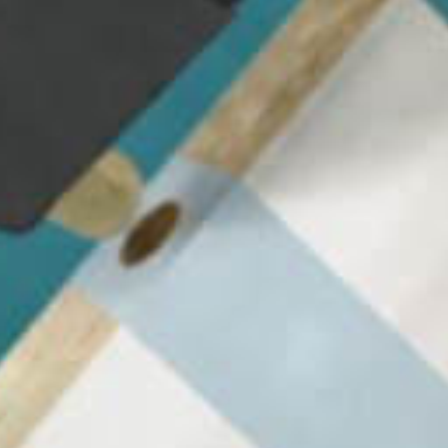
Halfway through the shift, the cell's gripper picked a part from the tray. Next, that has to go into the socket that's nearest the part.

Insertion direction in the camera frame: [0.72, 0.64, 0.25]
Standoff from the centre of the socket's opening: 6.8 mm
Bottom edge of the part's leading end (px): (96, 243)
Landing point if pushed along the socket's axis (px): (173, 252)
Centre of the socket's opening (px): (149, 234)
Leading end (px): (120, 206)
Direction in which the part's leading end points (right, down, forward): [0.80, 0.49, 0.35]
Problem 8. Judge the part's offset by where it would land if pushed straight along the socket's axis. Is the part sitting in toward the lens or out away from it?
in
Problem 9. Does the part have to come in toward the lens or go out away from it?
out
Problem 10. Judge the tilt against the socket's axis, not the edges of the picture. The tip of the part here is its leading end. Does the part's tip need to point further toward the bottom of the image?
Yes
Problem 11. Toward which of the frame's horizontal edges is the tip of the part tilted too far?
Toward the top edge
